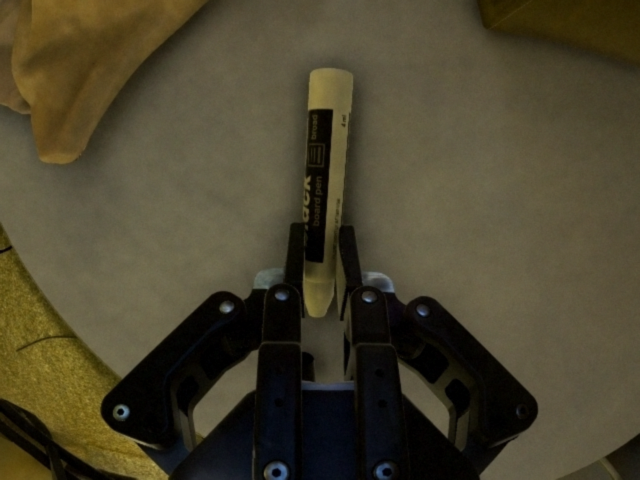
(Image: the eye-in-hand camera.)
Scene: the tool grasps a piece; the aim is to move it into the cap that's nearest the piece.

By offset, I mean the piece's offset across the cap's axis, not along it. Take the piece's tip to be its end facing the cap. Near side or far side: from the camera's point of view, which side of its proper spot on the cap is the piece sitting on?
Far side

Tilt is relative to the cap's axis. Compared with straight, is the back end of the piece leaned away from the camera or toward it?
Toward the camera

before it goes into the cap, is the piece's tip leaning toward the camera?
no

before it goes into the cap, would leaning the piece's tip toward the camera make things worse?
no

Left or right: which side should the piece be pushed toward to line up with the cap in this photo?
left

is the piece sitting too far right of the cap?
yes

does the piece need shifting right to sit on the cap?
no

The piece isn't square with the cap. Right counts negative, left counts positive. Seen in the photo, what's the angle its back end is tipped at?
-2°

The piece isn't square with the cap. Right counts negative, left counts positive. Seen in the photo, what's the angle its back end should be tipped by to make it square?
2°

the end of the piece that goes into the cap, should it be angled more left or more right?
right
